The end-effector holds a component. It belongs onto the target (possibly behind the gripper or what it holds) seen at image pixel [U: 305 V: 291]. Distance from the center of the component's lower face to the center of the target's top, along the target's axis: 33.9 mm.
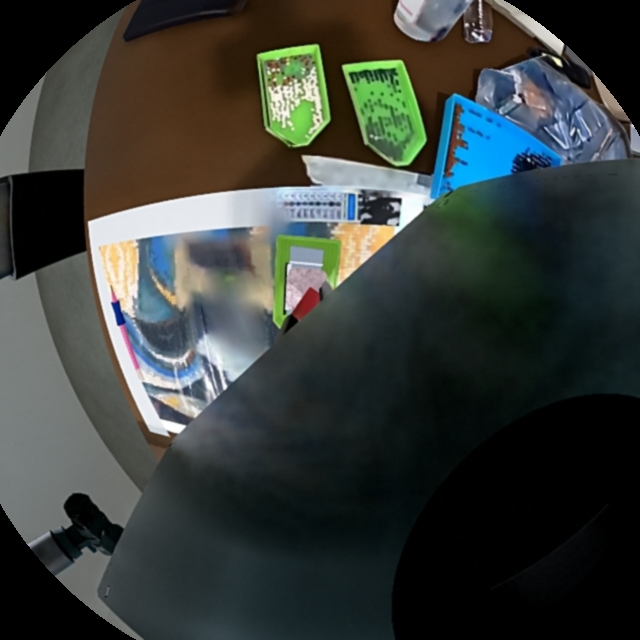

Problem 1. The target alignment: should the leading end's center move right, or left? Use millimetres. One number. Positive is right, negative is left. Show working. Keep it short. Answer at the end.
Leading end at [315, 310], target at [305, 291]
Gap along the axis ≈ 33.9 mm
Pushed straight on, it lands at [318, 293]
Its miss has a component of 12.7 px right
Scale that way ≈ 1.29 px/mm
Offset = 12.7 / 1.29 = 9.8 mm
Answer: -9.8

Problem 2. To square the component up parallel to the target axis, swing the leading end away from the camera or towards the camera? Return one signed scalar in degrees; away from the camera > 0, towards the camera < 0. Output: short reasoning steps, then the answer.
Leading end at [315, 310]
10 mm back along its center line: [315, 315]
If it were straight, that would be at [314, 316]
The difference has a component of 1.6 px towards the camera
At about 1.48 px/mm, that's 1.6 / 1.48 = 1.1 mm
Its back end leans asin(1.1 / 10) = 6° that way, so its leading end points away from the camera
Answer: -6
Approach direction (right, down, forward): [0.05, -0.43, 0.90]
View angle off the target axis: 20°
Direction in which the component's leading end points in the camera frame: [-0.02, -0.34, 0.94]
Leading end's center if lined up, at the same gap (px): [299, 308]
